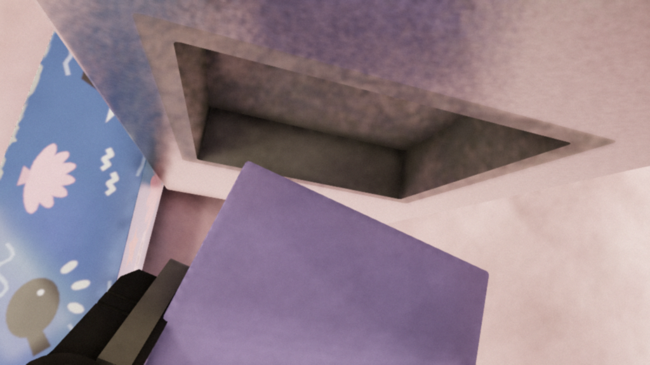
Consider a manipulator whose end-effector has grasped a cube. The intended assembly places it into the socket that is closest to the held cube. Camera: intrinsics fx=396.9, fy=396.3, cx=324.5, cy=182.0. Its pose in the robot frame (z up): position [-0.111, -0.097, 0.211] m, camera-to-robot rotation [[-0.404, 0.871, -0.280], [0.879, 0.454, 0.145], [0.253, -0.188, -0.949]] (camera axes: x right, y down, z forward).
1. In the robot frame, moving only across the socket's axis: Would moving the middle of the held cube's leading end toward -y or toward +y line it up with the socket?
-y

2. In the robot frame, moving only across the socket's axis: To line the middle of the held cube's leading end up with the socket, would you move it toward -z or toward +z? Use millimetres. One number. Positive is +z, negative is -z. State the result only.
30

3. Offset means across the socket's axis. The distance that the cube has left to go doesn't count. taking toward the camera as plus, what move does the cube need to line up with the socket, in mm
+31 mm

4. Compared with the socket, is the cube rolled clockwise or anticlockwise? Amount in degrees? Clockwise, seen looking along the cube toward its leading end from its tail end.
2 degrees clockwise

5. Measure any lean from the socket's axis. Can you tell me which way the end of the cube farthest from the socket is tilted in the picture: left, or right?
Left

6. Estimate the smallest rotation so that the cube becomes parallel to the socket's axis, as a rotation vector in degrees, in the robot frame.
[-3, 10, 14]

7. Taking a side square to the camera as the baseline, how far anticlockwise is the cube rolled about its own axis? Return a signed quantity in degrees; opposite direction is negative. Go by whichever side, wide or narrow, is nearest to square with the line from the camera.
-15

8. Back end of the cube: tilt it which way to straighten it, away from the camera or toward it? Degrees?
Away from the camera, 14°

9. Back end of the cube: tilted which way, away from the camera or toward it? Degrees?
Toward the camera, 14°

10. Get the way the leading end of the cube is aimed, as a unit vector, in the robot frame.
[-0.98, -0.04, -0.18]

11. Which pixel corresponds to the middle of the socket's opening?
[335, 153]

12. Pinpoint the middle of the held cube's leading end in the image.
[328, 245]

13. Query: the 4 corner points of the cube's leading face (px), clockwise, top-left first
[247, 157], [491, 271], [372, 294], [217, 228]

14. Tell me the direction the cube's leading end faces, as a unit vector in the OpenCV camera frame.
[0.31, -0.84, 0.44]

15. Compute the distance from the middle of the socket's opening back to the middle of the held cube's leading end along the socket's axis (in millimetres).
21

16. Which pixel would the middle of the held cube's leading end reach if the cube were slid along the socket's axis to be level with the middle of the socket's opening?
[336, 181]

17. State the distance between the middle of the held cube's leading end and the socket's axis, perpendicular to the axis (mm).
31
